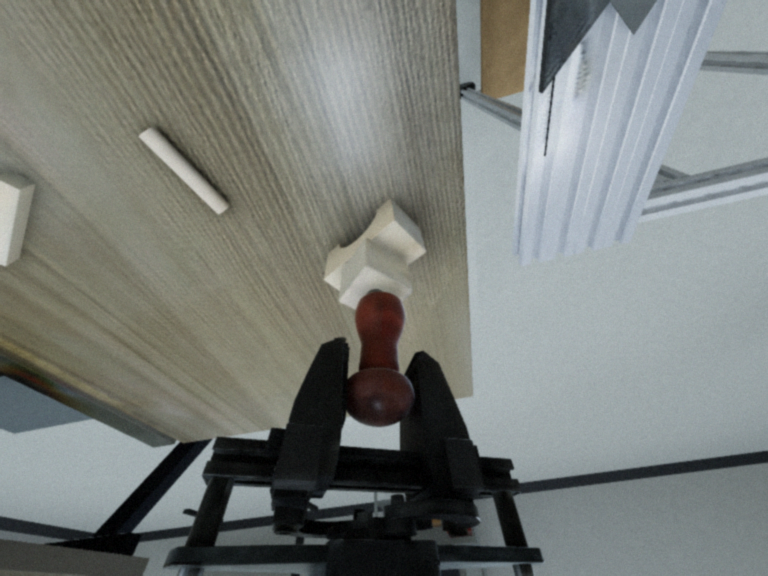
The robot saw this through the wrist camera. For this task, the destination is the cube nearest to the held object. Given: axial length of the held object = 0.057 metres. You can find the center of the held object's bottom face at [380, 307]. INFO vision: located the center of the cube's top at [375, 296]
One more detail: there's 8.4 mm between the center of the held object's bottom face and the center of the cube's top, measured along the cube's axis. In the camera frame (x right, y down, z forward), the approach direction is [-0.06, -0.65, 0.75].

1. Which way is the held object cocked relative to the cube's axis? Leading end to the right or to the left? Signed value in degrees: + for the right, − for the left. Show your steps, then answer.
Leading end at [380, 307]
50 mm back along its center line: [378, 403]
If it were straight, that would be at [386, 401]
The difference has a component of 8.4 px to the left
At about 2.64 px/mm, that's 8.4 / 2.64 = 3.2 mm
Its back end leans asin(3.2 / 50) = 4° that way, so its leading end points to the right
So: 4
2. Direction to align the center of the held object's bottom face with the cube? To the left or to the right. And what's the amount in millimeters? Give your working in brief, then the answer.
Leading end at [380, 307], cube at [375, 296]
Gap along the axis ≈ 8.4 mm
Pushed straight on, it lands at [379, 296]
Its miss has a component of 4.4 px to the right
Scale that way ≈ 1.87 px/mm
Offset = 4.4 / 1.87 = 2.4 mm
So: 2.4 mm left
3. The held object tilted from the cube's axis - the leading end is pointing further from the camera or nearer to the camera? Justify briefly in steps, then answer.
If it were straight, the held object would be seen about 45° from end-on
It's seen about 47° from end-on
Its back end leans 47 - 45 = 2° further from the camera, so its leading end points nearer to the camera
So: Nearer
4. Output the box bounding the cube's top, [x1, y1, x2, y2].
[336, 266, 414, 322]
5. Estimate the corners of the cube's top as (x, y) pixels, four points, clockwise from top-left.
[366, 266], [414, 291], [382, 322], [336, 301]
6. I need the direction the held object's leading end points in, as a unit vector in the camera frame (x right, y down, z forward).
[0.01, -0.68, 0.74]
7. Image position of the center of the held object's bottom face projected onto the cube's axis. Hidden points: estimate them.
[375, 308]
